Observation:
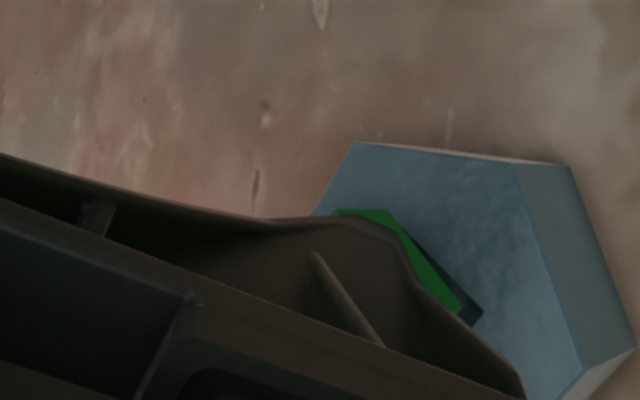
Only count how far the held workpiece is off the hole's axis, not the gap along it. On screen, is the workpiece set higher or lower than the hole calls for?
higher

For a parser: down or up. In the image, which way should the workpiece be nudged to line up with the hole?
down

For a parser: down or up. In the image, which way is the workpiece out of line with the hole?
up

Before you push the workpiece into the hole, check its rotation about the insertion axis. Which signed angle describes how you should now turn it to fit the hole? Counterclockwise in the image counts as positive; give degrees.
+6°
